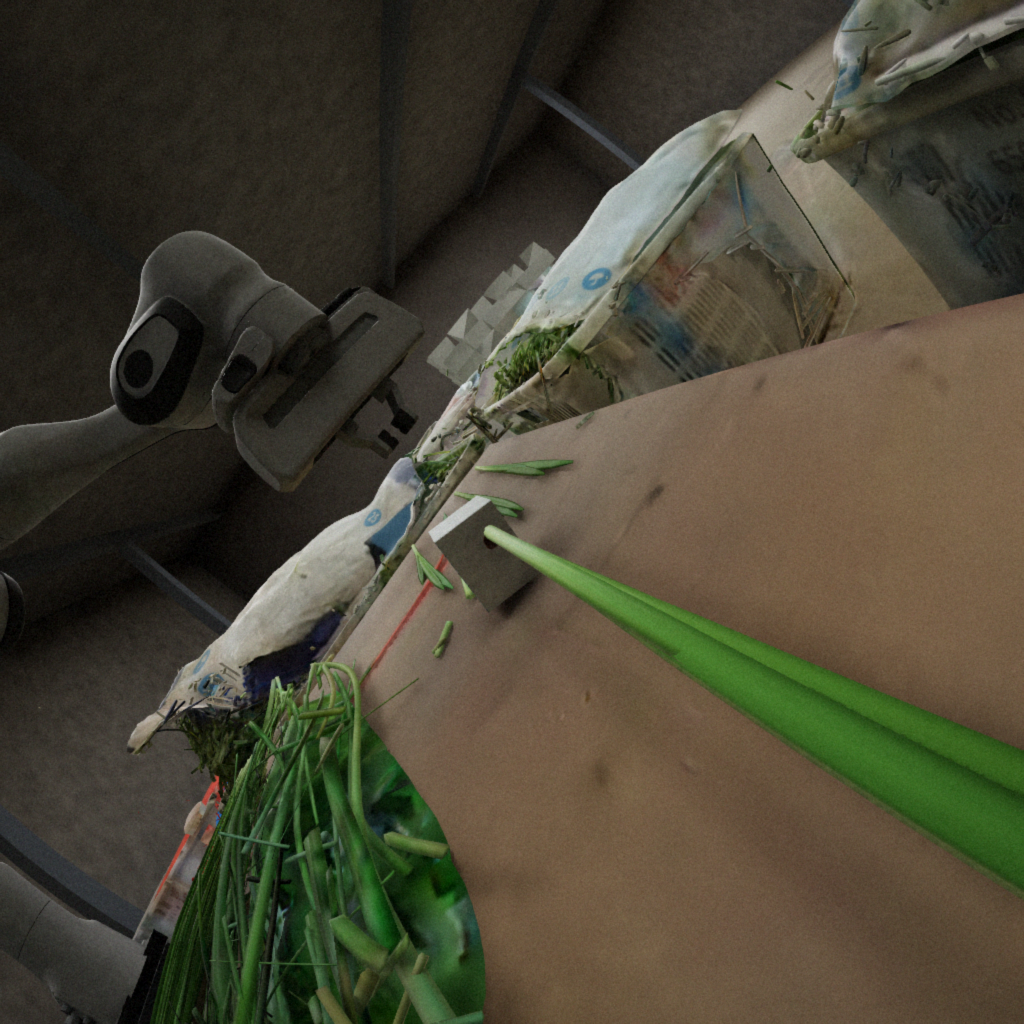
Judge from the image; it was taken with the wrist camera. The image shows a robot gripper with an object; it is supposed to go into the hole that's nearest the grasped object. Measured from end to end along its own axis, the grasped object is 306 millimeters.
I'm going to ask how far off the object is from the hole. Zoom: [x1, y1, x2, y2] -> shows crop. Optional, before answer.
[450, 470, 550, 570]
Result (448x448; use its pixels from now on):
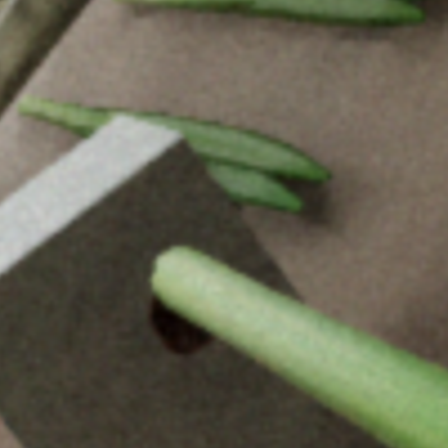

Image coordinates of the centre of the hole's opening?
(187, 310)

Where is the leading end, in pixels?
(175, 275)

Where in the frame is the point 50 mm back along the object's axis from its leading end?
(357, 378)

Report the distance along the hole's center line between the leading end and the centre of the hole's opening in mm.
Hard to tell when looking along the axis: about 11 to 30 mm. A side view would help.

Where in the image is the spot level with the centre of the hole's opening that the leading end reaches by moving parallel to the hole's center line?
(145, 256)

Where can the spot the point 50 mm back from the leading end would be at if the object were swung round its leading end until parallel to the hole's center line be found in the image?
(340, 378)

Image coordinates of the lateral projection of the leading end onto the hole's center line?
(220, 332)

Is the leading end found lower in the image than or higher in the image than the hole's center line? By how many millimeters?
higher, 4.5 mm

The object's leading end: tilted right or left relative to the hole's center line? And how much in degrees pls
left, 1°

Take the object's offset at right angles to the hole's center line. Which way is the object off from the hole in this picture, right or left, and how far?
Left, 3.5 mm
